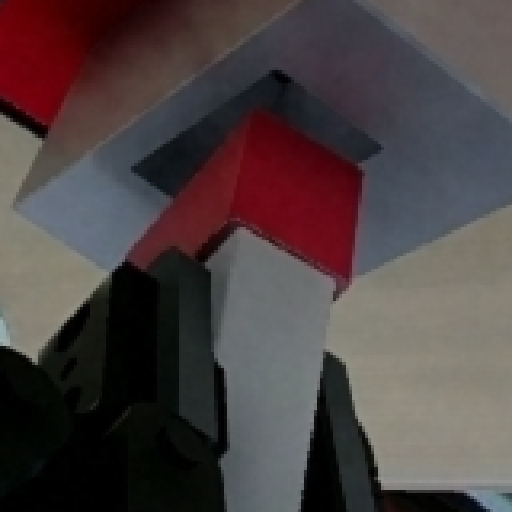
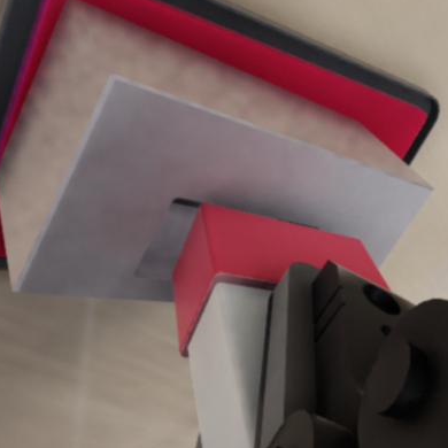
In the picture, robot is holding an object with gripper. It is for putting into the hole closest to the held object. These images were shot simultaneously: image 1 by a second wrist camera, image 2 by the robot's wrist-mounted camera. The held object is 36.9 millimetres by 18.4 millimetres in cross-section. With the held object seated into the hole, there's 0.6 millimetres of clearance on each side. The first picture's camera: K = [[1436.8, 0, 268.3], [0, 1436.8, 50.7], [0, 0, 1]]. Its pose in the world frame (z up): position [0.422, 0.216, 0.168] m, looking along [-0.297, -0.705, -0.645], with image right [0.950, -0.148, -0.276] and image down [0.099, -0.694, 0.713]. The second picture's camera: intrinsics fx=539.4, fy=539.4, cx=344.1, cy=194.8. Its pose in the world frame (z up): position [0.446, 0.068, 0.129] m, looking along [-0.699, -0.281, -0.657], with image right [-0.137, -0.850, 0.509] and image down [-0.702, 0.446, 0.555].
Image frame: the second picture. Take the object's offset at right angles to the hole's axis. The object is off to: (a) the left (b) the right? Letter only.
b
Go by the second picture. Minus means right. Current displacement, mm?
-6 mm
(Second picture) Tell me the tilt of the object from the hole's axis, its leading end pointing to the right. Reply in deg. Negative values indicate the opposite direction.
9
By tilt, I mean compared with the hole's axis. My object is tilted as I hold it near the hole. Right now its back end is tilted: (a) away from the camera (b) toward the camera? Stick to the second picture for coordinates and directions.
b
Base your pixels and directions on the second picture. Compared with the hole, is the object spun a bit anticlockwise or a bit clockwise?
anticlockwise
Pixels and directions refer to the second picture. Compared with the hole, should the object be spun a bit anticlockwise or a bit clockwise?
clockwise
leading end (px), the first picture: (240, 215)
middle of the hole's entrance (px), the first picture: (250, 159)
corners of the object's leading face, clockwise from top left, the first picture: (256, 104), (366, 170), (226, 313), (123, 256)
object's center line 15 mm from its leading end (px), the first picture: (224, 290)
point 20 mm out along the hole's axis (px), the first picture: (208, 272)
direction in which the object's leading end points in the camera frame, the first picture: [0.13, -0.58, 0.80]
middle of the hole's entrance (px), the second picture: (235, 250)
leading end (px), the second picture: (271, 257)
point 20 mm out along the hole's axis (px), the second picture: (274, 315)
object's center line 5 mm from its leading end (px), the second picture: (276, 271)
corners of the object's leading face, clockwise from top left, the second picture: (201, 201), (362, 239), (327, 302), (170, 276)
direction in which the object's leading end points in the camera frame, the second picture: [-0.32, -0.50, 0.81]
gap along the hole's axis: 6 mm
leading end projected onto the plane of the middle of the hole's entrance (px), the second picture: (259, 240)
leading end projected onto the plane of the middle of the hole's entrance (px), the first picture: (251, 183)
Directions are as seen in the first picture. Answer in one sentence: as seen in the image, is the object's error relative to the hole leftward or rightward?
Its error is rightward.
